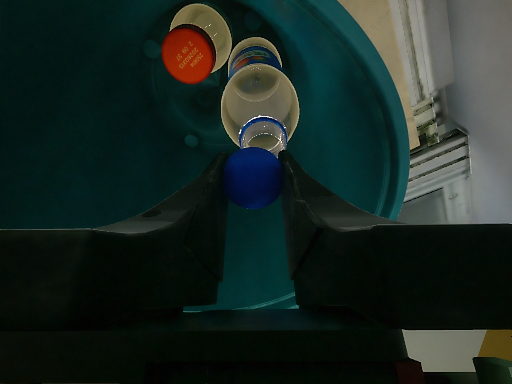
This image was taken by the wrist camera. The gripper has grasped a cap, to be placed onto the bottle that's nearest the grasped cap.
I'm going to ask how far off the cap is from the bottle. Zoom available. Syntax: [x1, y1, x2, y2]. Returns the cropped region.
[190, 100, 320, 230]
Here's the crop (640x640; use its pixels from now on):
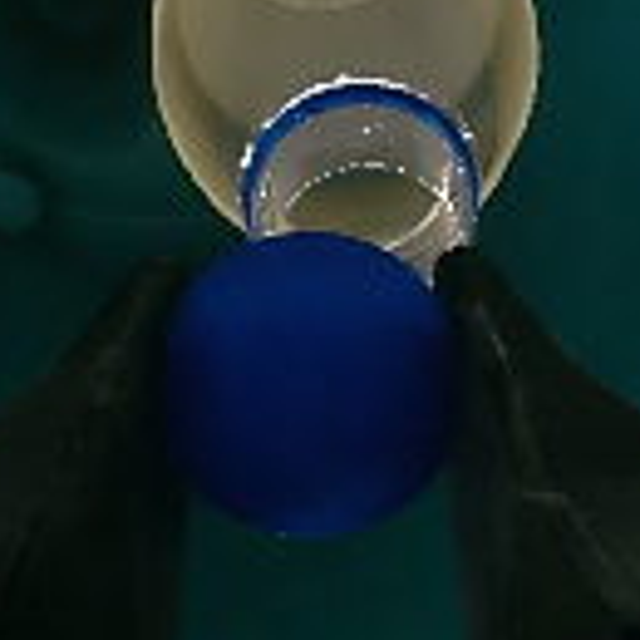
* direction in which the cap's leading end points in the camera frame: [-0.02, -0.57, 0.82]
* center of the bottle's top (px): (365, 251)
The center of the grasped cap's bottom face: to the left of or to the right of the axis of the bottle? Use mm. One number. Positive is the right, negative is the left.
-7.3
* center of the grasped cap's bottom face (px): (310, 360)
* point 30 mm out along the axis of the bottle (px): (382, 396)
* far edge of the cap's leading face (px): (320, 475)
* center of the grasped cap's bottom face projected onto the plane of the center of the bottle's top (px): (306, 253)
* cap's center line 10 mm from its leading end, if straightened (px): (312, 416)
